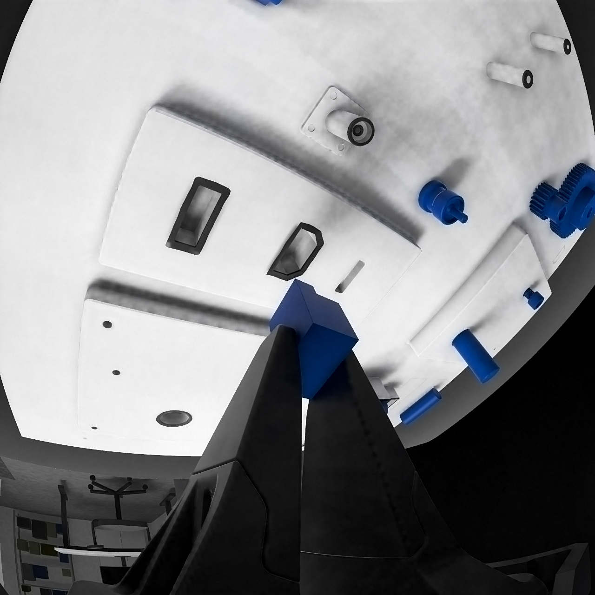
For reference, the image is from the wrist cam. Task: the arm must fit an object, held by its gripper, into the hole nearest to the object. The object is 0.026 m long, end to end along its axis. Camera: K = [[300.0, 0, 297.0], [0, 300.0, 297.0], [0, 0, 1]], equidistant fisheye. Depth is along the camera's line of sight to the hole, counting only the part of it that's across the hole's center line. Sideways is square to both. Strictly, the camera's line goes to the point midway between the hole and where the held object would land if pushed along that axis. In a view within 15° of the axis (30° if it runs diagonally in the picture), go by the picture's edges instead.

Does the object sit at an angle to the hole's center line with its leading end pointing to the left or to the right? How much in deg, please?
3 deg right
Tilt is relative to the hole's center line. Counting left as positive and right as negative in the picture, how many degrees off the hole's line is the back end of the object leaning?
3°
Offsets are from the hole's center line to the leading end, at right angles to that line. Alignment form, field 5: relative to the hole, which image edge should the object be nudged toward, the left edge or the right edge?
Right edge
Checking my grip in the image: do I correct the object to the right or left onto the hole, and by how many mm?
Right, 8.9 mm
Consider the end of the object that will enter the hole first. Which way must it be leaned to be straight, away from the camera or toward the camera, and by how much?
Toward the camera, 14°
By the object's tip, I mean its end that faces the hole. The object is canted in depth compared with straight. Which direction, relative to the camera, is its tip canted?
Away from the camera
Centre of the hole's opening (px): (298, 254)
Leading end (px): (293, 306)
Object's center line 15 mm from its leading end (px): (303, 337)
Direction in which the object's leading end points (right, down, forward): [-0.18, -0.50, 0.85]
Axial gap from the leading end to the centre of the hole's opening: 21.0 mm
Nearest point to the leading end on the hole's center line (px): (320, 293)
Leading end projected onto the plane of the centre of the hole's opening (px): (274, 265)
